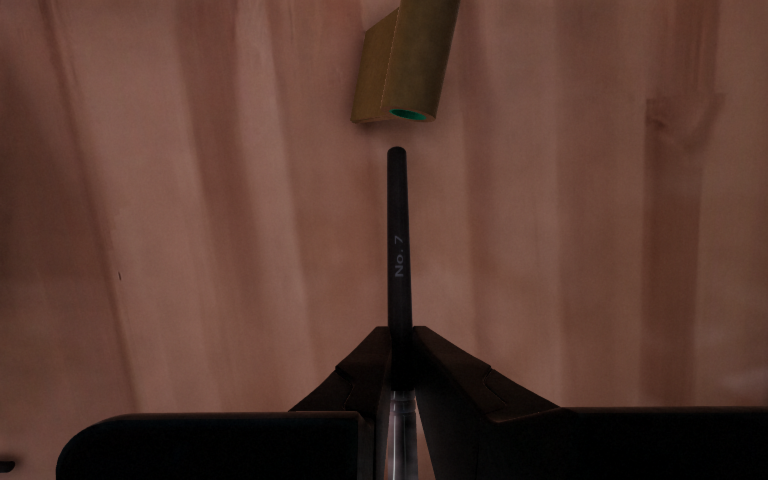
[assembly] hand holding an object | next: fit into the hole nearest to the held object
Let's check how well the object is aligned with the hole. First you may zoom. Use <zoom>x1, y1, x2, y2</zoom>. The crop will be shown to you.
<zoom>310, 90, 480, 260</zoom>
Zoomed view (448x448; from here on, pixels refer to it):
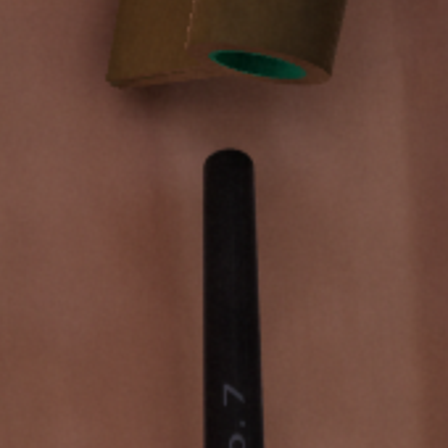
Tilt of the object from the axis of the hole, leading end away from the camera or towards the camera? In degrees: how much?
away, 26°
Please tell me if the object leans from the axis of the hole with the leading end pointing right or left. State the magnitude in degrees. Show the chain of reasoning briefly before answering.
Leading end at (228,154)
30 mm back along its center line: (232,358)
If it were straight, that would be at (186,365)
The difference has a component of 41.8 px right
At about 7.36 px/mm, that's 41.8 / 7.36 = 5.7 mm
Its tail end leans asin(5.7 / 30) = 11° that way, so its leading end points left
Final answer: left, 11°
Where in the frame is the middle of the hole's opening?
(257,65)
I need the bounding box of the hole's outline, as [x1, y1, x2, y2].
[214, 51, 300, 77]
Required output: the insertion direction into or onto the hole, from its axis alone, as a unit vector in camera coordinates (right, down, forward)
[0.19, -0.97, -0.15]
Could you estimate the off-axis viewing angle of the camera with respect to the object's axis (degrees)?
58°
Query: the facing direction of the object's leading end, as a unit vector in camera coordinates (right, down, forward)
[-0.01, -0.95, 0.30]
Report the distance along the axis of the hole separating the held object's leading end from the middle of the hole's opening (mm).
12.3 mm
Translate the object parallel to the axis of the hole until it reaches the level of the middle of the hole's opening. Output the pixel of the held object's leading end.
(246,63)
